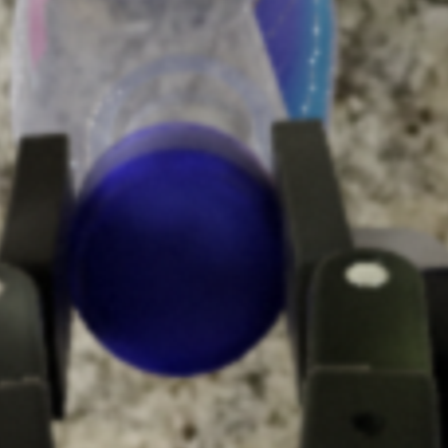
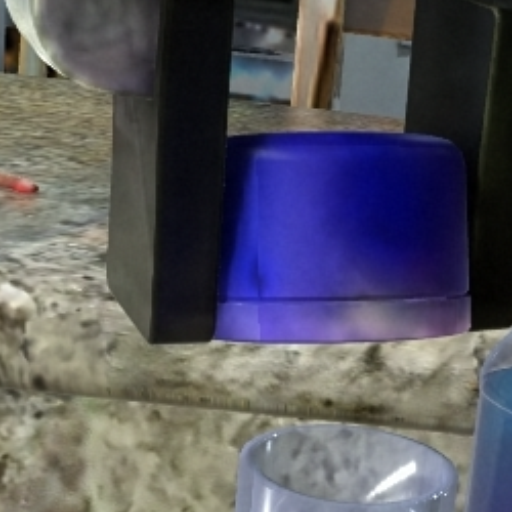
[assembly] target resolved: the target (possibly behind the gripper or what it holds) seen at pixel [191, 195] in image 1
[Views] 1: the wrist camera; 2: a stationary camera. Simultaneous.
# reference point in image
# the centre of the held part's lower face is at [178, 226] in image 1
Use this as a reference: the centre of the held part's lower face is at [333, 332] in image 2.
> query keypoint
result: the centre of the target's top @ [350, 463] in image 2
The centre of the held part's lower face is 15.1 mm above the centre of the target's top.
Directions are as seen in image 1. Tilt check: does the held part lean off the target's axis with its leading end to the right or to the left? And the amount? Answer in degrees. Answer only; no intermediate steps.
Right, 0.7°
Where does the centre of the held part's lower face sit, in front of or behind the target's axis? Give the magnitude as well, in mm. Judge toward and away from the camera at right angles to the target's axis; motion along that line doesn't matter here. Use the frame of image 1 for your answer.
In front, 2.8 mm
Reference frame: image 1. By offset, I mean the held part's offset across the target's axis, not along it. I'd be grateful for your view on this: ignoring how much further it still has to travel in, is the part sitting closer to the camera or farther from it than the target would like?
closer
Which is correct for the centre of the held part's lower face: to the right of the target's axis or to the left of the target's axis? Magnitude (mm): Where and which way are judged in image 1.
Left, 2.4 mm
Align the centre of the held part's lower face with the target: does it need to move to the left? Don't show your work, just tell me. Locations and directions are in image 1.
No
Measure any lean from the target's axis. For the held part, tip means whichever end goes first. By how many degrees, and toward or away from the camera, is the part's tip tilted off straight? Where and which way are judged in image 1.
13.9 degrees, away from the camera.
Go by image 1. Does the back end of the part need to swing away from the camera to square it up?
Yes
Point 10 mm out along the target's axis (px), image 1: [194, 225]
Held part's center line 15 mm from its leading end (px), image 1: [179, 254]
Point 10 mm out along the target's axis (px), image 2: [358, 381]
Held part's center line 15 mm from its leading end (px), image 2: [330, 197]
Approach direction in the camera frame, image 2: [-0.12, 0.95, 0.30]
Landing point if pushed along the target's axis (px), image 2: [321, 456]
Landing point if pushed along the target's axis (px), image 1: [174, 180]
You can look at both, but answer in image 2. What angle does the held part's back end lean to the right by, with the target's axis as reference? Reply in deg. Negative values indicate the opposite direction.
-6.7
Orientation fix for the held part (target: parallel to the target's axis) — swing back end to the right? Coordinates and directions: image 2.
Yes
